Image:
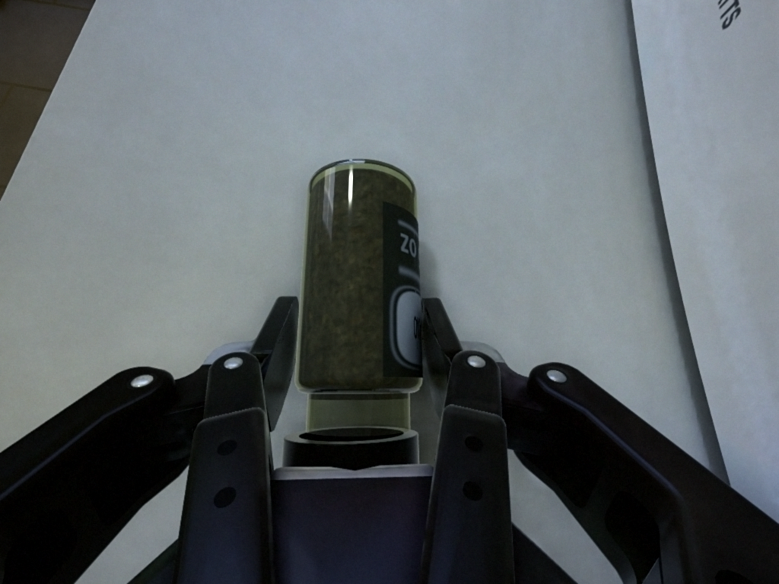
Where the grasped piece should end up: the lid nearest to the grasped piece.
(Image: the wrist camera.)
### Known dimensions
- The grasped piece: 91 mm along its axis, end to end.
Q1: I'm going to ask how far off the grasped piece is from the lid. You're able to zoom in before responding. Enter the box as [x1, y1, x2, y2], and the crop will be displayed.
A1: [200, 160, 540, 500]
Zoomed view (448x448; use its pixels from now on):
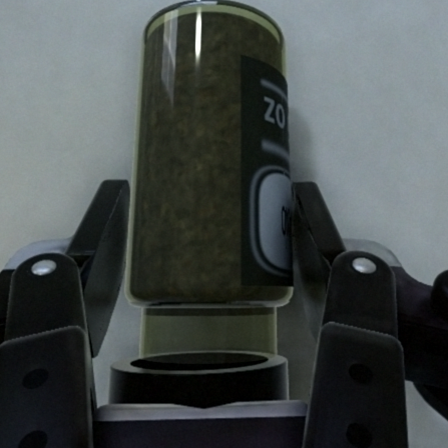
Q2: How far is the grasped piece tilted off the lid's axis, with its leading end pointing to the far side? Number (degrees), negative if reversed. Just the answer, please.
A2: 0.0
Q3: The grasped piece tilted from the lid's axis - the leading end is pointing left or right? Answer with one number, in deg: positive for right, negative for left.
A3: -0.7
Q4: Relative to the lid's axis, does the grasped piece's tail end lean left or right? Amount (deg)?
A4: Right, 0.7 degrees
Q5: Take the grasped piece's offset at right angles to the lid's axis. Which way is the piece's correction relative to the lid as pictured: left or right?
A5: Left
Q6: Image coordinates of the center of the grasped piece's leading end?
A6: (208, 354)
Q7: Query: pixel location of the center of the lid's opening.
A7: (200, 360)
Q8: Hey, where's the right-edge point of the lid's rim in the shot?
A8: (268, 358)
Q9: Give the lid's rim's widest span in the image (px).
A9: 139 px
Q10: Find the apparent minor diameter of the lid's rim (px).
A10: 18 px
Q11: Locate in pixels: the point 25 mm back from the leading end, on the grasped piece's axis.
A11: (210, 255)
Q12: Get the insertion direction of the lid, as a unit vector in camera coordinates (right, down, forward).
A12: [0.02, 0.97, -0.26]
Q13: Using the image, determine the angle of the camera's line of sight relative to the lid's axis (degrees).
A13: 83.1 degrees
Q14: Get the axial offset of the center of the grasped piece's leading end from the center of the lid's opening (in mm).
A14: 1.5 mm
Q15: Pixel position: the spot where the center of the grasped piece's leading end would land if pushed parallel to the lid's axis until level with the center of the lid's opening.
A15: (208, 360)
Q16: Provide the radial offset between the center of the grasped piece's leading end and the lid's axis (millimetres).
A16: 2.7 mm
